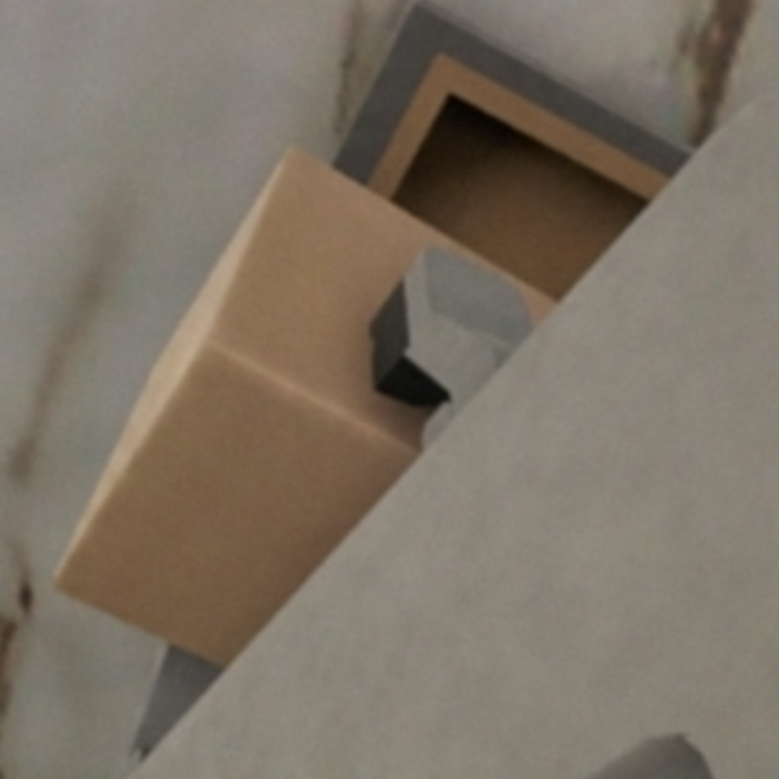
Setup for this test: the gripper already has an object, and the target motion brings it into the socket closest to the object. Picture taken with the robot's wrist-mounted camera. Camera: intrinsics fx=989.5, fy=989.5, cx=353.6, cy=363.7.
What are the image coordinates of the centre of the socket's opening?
(502, 288)
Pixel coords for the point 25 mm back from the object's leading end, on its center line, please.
(333, 423)
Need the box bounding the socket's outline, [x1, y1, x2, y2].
[314, 90, 707, 460]
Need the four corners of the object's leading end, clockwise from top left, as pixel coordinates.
(290, 140), (572, 310), (399, 496), (154, 367)
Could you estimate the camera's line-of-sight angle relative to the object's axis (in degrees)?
36.4 degrees
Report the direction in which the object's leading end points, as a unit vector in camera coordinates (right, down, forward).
[0.13, -0.60, 0.79]
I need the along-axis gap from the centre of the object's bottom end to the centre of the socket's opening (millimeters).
30.3 mm
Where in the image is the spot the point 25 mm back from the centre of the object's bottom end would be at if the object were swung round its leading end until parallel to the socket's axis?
(336, 392)
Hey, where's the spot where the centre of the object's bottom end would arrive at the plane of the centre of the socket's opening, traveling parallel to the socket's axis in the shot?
(366, 292)
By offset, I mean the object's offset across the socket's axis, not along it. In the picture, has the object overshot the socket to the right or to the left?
It has overshot to the left.
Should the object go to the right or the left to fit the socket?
It should go to the right.
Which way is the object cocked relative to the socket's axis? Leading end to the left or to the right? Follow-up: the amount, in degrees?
right, 0.6 degrees
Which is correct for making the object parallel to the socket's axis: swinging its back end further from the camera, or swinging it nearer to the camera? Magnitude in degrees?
nearer, 14.6 degrees
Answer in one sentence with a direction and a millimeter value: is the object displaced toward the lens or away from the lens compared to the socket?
It is displaced 4.0 mm away from the lens.
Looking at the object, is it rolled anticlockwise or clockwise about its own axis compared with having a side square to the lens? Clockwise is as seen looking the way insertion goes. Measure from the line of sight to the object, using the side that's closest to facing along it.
clockwise
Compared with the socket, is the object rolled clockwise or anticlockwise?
clockwise
